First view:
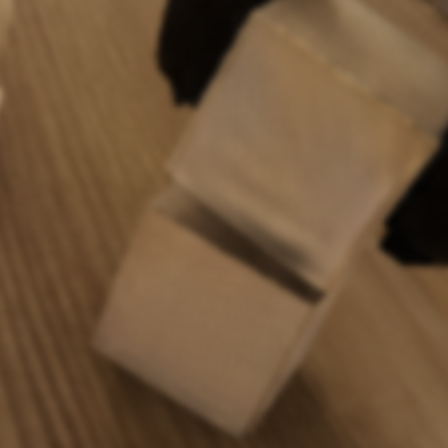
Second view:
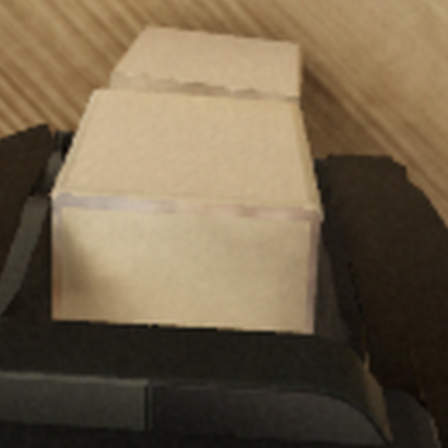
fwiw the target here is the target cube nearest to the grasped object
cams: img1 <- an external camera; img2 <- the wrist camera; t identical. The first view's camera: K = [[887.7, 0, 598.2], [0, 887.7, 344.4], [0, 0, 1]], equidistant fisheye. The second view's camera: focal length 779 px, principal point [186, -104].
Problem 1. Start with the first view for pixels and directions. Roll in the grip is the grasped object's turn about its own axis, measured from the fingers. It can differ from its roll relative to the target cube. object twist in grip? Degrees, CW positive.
+2°
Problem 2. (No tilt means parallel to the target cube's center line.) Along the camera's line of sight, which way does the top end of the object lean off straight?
Toward the camera
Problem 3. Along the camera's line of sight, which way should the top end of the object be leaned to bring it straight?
Away from the camera
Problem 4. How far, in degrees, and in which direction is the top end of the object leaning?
5° to the right
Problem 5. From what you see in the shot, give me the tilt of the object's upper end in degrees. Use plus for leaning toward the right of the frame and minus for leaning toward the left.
5°
